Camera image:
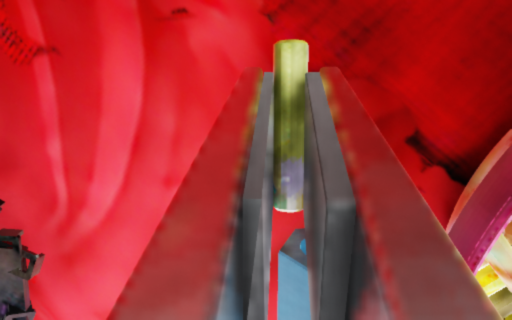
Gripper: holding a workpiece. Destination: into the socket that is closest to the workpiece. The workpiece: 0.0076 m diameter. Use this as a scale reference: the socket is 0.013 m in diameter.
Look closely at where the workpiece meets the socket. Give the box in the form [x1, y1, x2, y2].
[170, 60, 410, 300]
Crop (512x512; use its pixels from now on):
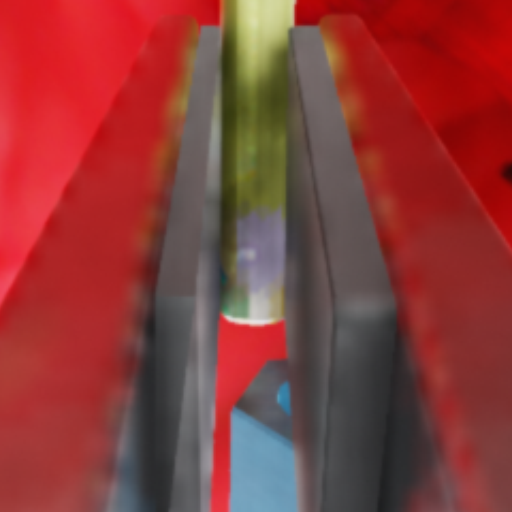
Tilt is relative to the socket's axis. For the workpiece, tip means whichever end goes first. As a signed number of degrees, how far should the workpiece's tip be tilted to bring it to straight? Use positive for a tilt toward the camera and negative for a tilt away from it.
-9.2°
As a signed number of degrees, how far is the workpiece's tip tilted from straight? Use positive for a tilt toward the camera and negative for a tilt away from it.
+9.2°
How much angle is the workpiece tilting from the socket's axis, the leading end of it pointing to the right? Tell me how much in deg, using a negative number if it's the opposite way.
1.4
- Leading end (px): (254, 317)
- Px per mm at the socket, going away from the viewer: 4.9
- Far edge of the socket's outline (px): (340, 369)
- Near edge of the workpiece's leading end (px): (252, 326)
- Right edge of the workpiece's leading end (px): (290, 318)
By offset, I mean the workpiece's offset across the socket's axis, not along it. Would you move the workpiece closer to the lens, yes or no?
Yes
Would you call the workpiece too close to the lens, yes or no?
No
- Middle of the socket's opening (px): (341, 399)
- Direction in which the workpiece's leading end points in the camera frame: [0.00, 0.99, 0.13]
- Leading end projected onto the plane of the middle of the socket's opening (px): (253, 364)
